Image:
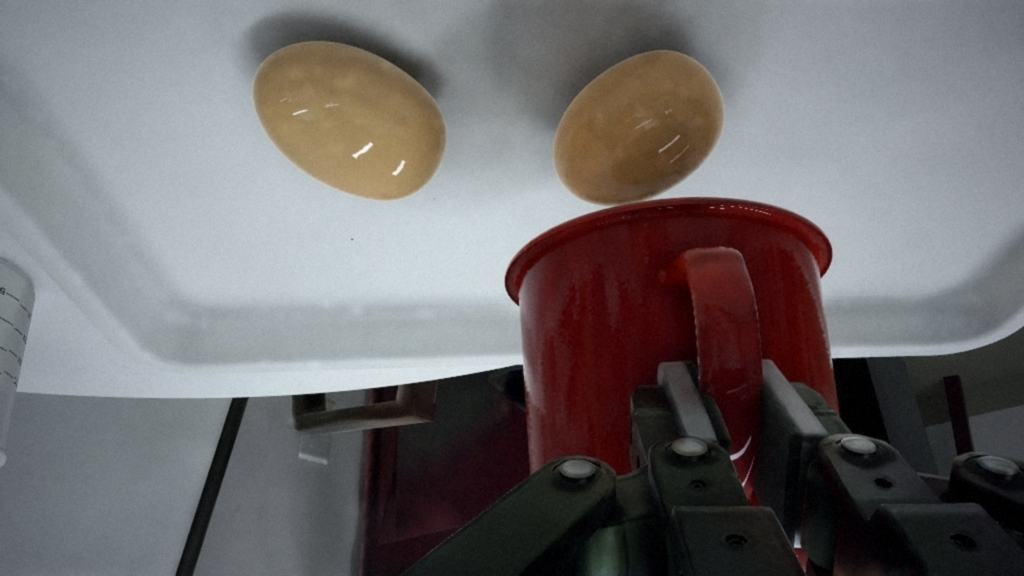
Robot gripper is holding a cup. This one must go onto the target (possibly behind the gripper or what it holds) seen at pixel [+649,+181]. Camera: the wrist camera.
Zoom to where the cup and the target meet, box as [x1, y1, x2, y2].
[470, 0, 980, 510]
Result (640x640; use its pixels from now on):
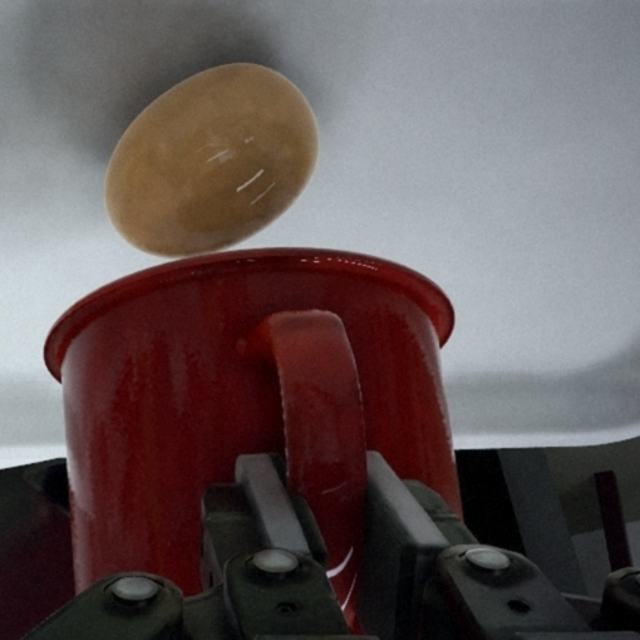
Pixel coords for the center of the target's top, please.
(225, 227)
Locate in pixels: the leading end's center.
(239, 337)
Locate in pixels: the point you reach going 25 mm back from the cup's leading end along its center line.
(250, 439)
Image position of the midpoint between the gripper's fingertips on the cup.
(302, 504)
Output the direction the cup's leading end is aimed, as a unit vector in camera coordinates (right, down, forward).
[-0.02, -0.92, 0.38]
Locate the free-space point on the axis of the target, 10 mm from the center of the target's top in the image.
(230, 259)
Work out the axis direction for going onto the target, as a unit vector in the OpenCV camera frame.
[-0.03, -0.87, 0.50]
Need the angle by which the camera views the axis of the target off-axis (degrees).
54 deg
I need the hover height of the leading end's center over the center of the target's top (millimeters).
34.9 mm
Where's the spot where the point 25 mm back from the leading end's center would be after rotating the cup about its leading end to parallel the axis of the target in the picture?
(254, 434)
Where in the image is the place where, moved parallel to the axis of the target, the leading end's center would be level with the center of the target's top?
(222, 218)
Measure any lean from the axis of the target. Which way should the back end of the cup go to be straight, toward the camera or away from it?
Toward the camera, by 7°.
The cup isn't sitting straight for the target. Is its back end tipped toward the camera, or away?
Away
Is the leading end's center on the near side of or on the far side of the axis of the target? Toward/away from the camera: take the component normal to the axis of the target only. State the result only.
near side
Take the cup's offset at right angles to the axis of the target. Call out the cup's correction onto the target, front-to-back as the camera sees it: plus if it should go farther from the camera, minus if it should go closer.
+4.1 mm
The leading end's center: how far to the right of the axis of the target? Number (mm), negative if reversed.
-0.4
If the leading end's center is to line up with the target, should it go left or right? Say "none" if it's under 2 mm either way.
none
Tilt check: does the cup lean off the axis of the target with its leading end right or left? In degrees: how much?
right, 2 deg
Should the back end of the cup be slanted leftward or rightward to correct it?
It should be slanted rightward.
